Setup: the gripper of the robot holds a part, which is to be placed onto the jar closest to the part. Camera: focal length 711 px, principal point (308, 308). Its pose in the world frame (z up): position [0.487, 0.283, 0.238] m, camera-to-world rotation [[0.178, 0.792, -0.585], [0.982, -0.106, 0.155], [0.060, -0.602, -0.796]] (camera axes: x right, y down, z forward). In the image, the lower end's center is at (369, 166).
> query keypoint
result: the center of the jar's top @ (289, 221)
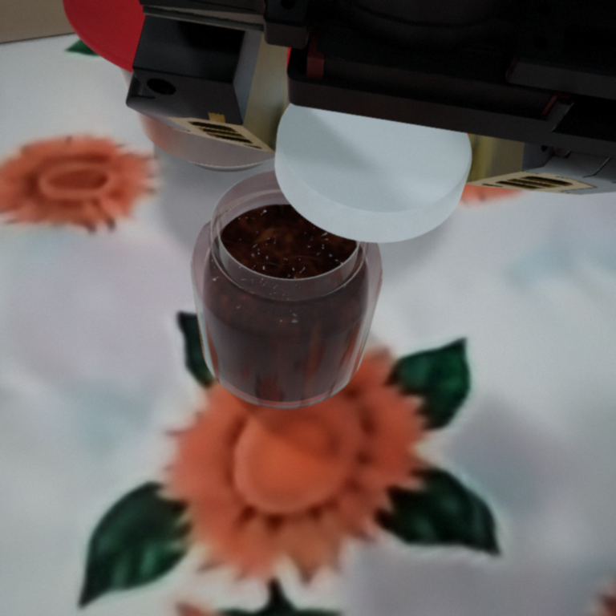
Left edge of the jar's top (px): (211, 212)
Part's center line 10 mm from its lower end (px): (374, 142)
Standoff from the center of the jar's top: 25 mm
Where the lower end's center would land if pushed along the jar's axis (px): (359, 225)
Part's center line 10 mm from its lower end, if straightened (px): (374, 139)
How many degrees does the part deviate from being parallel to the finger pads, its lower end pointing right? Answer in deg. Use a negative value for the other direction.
-0.1
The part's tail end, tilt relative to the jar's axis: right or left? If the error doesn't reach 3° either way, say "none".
none
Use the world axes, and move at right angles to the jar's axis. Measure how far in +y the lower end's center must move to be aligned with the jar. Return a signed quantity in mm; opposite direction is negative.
-22
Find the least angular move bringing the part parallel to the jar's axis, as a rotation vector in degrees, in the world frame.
[0, -5, 0]
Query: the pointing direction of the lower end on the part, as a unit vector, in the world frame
[-0.09, 0.01, -1.00]
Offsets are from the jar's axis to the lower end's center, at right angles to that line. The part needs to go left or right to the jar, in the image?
Left
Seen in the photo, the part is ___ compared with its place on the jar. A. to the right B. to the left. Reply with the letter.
A
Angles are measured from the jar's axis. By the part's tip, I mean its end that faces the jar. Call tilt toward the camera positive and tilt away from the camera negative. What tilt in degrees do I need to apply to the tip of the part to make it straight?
+5.2°
